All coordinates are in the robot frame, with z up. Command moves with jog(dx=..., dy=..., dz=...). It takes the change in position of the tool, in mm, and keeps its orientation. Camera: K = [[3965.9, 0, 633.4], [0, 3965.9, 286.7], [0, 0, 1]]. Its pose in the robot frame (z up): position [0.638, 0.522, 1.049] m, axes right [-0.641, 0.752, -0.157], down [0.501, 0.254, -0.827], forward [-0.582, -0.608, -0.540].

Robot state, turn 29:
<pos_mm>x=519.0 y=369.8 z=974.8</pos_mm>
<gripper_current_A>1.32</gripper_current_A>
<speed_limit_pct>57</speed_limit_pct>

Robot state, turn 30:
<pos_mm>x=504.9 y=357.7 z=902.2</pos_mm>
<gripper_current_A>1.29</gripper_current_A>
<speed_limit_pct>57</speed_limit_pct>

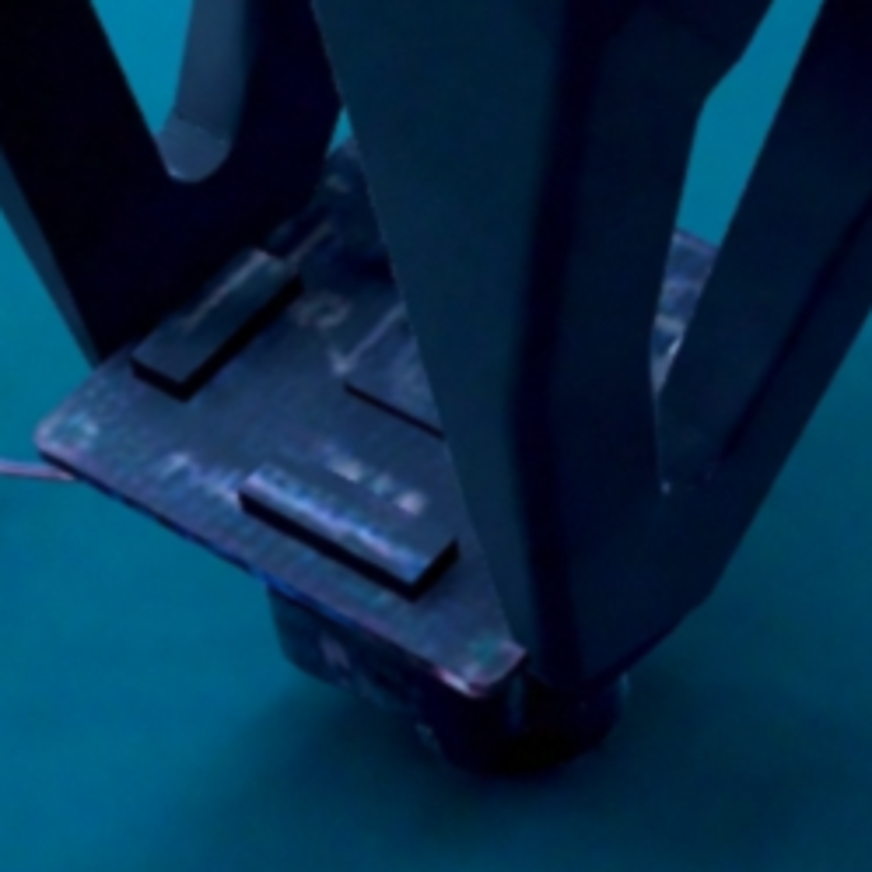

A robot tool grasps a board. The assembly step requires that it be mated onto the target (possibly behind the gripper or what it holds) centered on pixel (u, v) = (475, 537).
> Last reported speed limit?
57%

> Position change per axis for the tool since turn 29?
x=-14.1 y=-12.1 z=-72.6
